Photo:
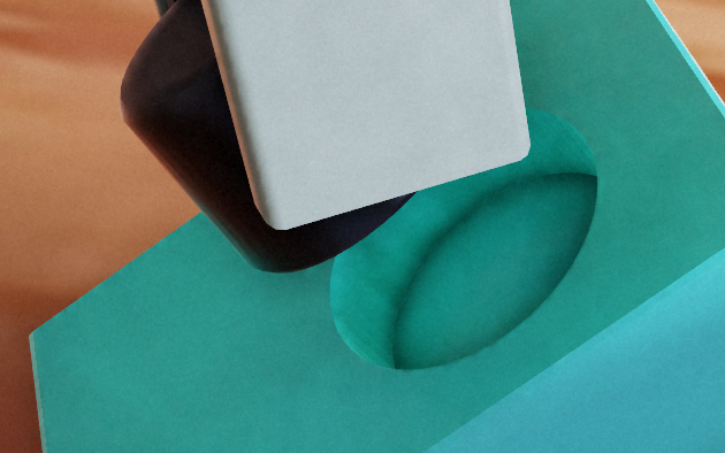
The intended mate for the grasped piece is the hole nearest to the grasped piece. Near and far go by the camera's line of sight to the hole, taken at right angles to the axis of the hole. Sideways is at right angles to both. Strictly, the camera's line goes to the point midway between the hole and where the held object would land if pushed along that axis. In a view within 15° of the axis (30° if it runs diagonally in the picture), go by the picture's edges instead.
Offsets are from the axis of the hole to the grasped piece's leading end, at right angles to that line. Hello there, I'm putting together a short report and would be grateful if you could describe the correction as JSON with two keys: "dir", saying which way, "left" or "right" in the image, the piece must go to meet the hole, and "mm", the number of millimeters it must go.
{"dir": "right", "mm": 2.0}
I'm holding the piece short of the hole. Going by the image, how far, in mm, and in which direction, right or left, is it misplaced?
2.0 mm, left
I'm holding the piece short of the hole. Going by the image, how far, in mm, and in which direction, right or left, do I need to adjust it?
2.0 mm, right
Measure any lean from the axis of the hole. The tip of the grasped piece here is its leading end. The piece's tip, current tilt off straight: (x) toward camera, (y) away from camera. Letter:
x
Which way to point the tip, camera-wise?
Away from the camera.
